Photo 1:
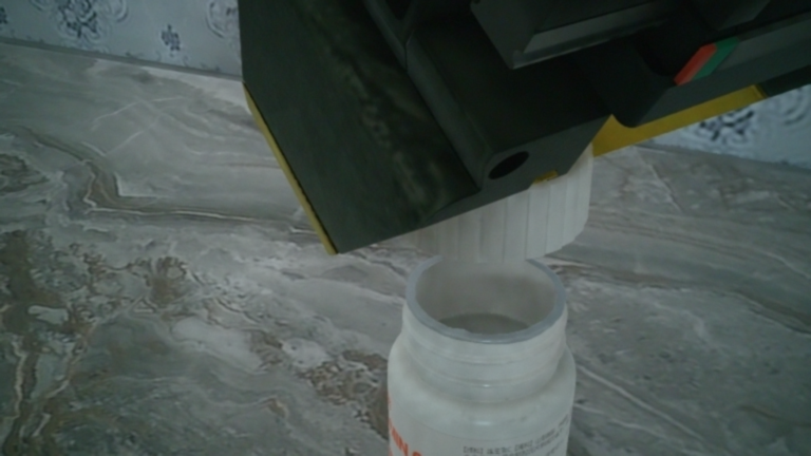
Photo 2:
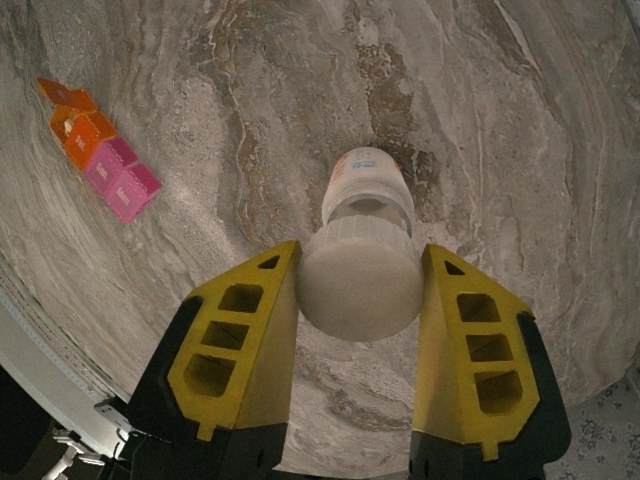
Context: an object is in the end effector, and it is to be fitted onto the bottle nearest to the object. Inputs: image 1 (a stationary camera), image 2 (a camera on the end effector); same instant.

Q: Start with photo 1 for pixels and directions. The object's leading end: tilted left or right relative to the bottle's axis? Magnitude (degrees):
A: 0°
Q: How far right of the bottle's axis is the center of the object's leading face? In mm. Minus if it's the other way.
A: -0.9
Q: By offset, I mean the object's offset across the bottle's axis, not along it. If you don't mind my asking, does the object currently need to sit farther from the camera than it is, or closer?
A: farther
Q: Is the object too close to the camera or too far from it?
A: Too close
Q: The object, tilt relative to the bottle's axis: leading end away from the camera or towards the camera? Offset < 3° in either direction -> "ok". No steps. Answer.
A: ok
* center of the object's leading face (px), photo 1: [485, 206]
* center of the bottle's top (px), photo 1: [485, 290]
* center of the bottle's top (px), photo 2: [368, 234]
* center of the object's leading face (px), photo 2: [360, 270]
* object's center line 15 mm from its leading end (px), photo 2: [359, 297]
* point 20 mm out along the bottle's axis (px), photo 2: [369, 260]
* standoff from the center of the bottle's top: 23.3 mm
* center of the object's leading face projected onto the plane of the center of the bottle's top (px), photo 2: [361, 239]
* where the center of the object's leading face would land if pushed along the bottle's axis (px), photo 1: [480, 298]
